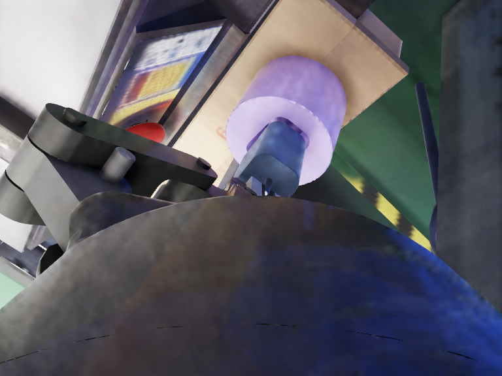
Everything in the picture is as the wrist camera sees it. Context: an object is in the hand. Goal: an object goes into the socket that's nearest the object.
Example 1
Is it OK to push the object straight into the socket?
Not yet. Tilt the object's rear end 2° left and 19° away from the camera, pivoting on its leading end. Turn it 4° clockwise, as seen from its rear end. Then push it straight in.
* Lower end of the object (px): (273, 153)
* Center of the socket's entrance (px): (276, 145)
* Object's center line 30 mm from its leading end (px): (265, 176)
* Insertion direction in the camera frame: [0.32, -0.67, 0.67]
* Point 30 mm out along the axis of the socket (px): (260, 180)
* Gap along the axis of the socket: 7 mm
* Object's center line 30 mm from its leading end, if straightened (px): (256, 189)
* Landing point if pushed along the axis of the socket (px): (277, 145)
